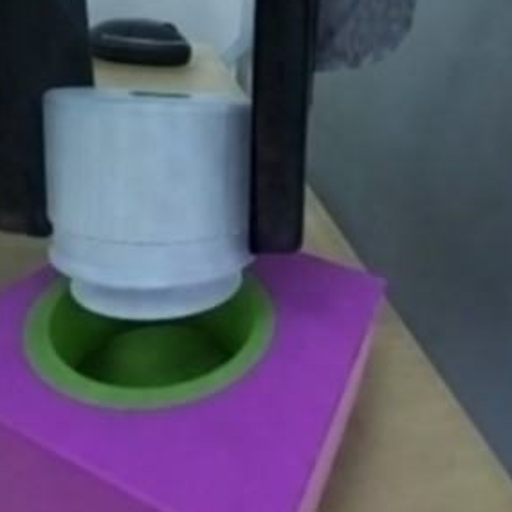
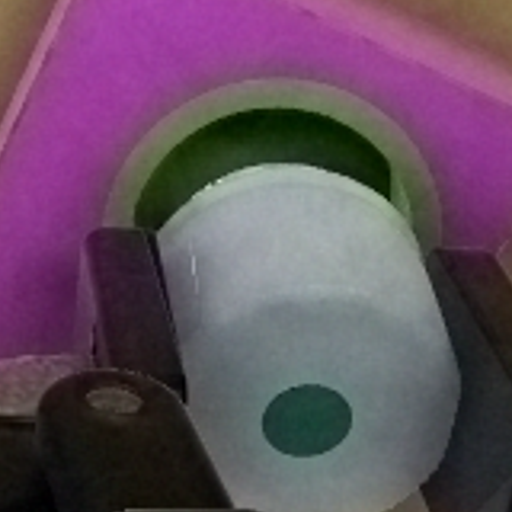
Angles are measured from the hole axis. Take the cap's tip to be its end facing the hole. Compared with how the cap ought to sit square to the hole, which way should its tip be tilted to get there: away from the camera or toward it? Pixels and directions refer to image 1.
Away from the camera
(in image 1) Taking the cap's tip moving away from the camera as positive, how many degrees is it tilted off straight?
-11°
